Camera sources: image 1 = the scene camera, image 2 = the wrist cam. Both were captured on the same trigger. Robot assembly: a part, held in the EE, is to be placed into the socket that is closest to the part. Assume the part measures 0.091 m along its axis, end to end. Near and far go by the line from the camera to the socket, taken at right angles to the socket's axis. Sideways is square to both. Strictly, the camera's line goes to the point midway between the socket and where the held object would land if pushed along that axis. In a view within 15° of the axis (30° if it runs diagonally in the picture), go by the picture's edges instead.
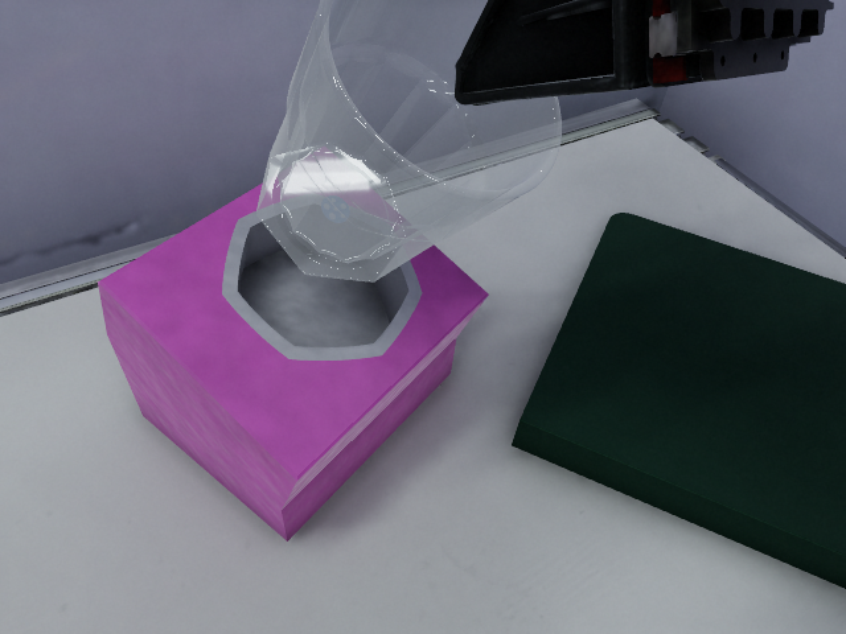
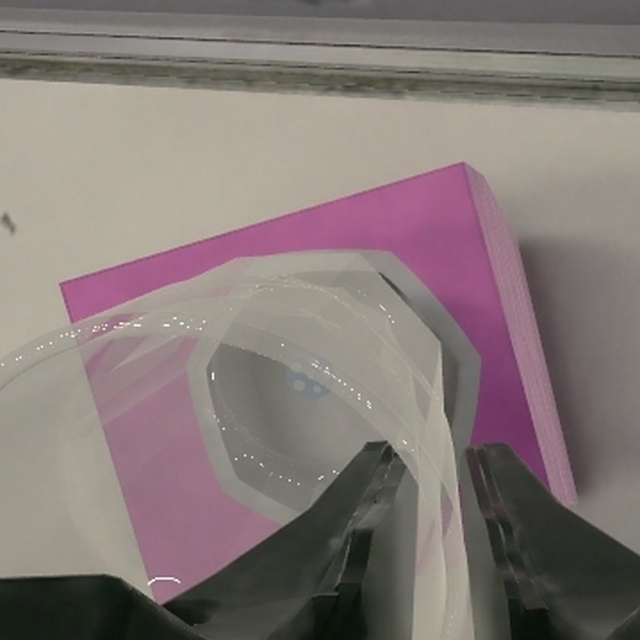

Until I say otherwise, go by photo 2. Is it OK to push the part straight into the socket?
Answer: Not yet. Swing the part's back end 14.0° toward the top of the picture, pivoting on its leading end. Move the part 8 mm toward the bottom of the picture and 9 mm further from the camera. Then guide it straight in.
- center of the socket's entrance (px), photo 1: [324, 274]
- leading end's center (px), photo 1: [334, 210]
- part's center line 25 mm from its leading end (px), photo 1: [360, 180]
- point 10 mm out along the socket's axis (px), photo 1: [329, 261]
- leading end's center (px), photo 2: [311, 373]
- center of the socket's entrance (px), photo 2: [331, 396]
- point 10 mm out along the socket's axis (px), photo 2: [320, 402]
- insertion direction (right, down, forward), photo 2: [0.17, -0.12, 0.98]
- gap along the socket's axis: 30 mm
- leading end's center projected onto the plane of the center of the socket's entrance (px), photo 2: [345, 359]
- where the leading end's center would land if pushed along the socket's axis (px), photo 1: [321, 252]
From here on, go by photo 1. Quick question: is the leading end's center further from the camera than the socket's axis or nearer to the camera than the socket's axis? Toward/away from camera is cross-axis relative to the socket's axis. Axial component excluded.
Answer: further
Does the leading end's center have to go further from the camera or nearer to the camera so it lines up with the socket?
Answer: nearer
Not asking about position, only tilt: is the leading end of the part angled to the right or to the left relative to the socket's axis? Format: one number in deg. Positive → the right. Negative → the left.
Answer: -13.2
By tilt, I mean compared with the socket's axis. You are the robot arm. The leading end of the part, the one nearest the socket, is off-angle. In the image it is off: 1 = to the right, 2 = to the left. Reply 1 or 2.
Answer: 2
